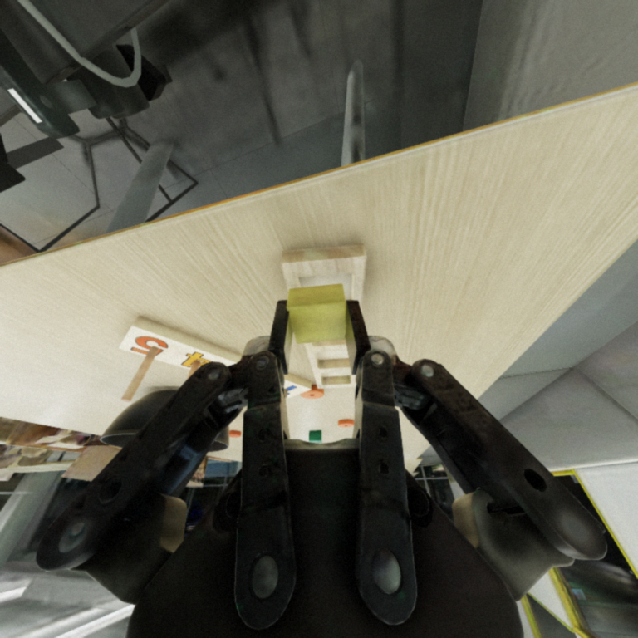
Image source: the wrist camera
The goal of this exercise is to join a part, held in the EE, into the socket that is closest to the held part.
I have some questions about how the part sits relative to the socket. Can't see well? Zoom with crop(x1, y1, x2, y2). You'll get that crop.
crop(220, 200, 390, 370)
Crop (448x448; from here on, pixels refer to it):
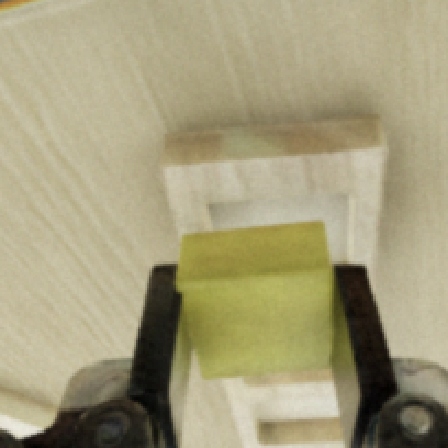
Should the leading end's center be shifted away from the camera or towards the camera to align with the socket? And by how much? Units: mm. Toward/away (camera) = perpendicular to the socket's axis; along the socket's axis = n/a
away, 14 mm
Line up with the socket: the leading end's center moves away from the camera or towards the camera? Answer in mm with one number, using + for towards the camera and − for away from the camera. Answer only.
-14
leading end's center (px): [260, 277]
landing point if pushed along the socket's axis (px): [258, 214]
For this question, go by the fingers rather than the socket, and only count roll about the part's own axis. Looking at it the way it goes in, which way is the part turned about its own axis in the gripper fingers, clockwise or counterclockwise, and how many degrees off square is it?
7° counterclockwise
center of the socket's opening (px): [281, 252]
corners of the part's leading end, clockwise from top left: [180, 232], [324, 217], [328, 317], [205, 328]
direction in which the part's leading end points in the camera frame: [-0.02, -0.71, 0.71]
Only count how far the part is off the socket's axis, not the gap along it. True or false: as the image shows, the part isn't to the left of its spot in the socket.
False
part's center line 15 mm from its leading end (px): [261, 323]
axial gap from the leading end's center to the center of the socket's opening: 22 mm
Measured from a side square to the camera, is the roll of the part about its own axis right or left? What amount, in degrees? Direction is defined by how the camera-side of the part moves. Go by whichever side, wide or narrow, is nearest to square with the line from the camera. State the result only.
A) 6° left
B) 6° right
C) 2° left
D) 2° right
A
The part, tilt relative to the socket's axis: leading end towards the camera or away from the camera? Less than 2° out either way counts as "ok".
away
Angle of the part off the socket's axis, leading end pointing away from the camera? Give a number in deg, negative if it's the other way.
7
